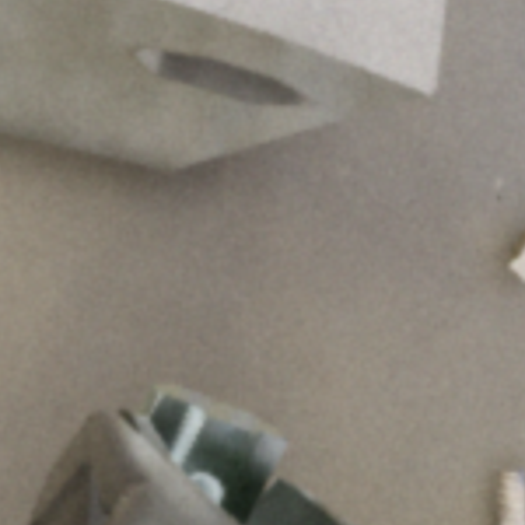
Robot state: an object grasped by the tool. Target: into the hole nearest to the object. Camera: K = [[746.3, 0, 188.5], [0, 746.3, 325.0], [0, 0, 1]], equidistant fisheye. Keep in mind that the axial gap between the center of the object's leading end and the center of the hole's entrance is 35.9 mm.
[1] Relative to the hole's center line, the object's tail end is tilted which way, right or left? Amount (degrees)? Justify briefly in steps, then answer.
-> Leading end at (220, 409)
10 mm back along its center line: (185, 481)
If it were straight, that would be at (205, 489)
The difference has a component of 21.1 px left
At about 8.22 px/mm, that's 21.1 / 8.22 = 2.6 mm
Its tail end leans asin(2.6 / 10) = 15° that way, so its leading end points right
So: Left, 15°

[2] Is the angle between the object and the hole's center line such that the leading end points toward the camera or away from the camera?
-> Toward

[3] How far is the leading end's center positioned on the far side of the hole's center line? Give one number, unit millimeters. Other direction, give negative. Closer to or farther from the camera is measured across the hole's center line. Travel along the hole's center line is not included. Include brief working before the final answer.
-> Leading end at (220, 409), hole at (222, 79)
Gap along the axis ≈ 35.9 mm
Pushed straight in, it lands at (275, 117)
Its miss has a component of 27.9 px away from the camera
Scale that way ≈ 2.46 px/mm
Offset = 27.9 / 2.46 = 11.3 mm
So: 11.3

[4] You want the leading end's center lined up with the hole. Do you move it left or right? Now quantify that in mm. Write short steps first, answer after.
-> Leading end at (220, 409), hole at (222, 79)
Gap along the axis ≈ 35.9 mm
Pushed straight in, it lands at (275, 117)
Its miss has a component of 58.3 px right
Scale that way ≈ 8.77 px/mm
Offset = 58.3 / 8.77 = 6.6 mm
So: Left, 6.6 mm

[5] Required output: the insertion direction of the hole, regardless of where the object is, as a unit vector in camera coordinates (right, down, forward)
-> [0.19, -0.98, -0.02]

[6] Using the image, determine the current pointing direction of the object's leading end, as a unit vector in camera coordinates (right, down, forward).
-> [0.43, -0.90, -0.12]
